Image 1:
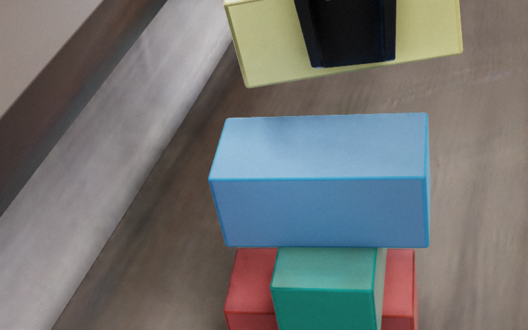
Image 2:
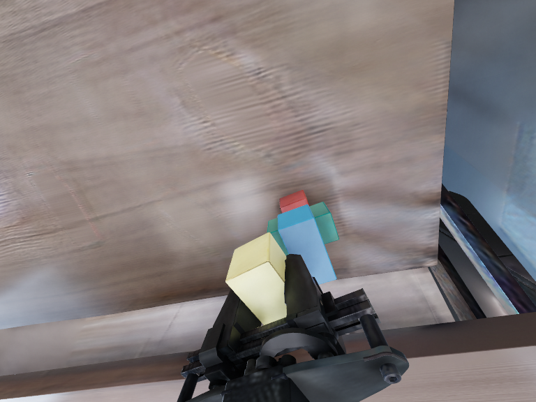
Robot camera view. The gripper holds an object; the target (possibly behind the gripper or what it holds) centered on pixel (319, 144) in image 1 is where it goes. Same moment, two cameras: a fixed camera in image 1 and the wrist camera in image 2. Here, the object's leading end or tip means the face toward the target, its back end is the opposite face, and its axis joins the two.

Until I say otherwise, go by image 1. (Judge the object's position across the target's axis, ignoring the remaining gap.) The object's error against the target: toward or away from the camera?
Away
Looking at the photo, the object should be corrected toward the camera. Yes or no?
Yes
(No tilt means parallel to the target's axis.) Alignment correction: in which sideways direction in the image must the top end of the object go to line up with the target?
Right
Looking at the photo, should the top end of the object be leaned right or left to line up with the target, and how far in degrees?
Right, 3°
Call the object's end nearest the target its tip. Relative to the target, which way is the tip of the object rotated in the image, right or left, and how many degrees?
Right, 3 degrees
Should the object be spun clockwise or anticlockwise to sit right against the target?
clockwise
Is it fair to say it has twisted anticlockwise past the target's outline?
Yes
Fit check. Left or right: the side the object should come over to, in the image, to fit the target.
Left
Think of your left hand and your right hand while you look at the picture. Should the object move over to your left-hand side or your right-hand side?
It should move over to the left-hand side.
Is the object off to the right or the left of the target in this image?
The right
